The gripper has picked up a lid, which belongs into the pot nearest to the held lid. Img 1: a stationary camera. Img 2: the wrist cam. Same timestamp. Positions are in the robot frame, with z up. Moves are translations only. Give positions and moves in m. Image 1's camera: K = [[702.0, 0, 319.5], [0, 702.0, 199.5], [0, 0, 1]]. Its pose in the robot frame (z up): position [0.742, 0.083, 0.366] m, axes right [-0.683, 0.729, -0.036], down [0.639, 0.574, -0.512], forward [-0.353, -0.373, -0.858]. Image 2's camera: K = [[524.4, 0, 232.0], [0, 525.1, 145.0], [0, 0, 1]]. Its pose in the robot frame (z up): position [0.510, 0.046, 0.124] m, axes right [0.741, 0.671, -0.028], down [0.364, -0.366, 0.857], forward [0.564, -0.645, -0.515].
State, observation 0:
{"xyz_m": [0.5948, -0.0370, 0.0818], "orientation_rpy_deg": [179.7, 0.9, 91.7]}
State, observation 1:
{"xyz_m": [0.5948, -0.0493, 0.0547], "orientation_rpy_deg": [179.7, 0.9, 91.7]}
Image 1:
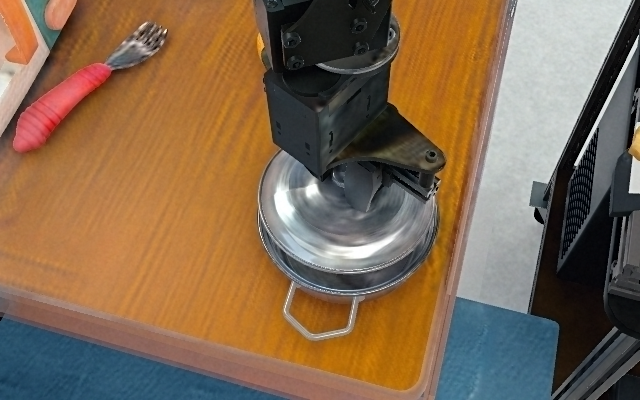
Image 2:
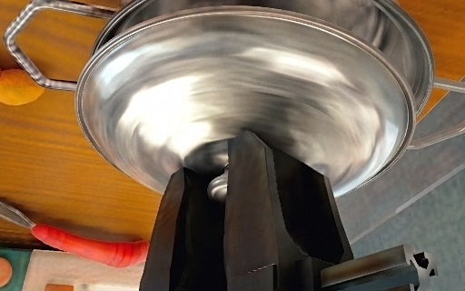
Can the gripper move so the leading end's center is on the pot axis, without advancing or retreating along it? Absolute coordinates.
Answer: [0.5979, -0.0466, 0.0547]
